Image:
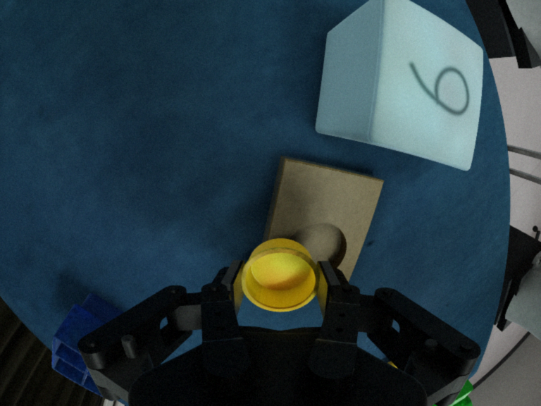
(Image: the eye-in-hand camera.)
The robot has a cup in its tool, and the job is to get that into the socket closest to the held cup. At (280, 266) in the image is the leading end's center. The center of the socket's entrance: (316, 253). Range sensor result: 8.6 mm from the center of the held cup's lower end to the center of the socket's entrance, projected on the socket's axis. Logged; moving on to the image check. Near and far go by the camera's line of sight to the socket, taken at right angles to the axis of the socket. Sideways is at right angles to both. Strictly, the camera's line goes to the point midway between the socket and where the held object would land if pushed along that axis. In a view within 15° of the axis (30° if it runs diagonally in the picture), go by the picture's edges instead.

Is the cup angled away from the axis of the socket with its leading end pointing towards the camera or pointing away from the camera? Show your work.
Leading end at (280, 266)
10 mm back along its center line: (280, 274)
If it were straight, that would be at (283, 274)
The difference has a component of 1.0 px towards the camera
At about 1.3 px/mm, that's 1.0 / 1.3 = 0.8 mm
Its tail end leans asin(0.8 / 10) = 5° that way, so its leading end points away from the camera
So: Away
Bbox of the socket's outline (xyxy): [283, 222, 346, 279]
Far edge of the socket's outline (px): (325, 276)
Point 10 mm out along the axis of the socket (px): (320, 260)
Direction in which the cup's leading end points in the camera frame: [0.04, -0.32, 0.95]
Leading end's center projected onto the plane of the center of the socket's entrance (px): (278, 259)
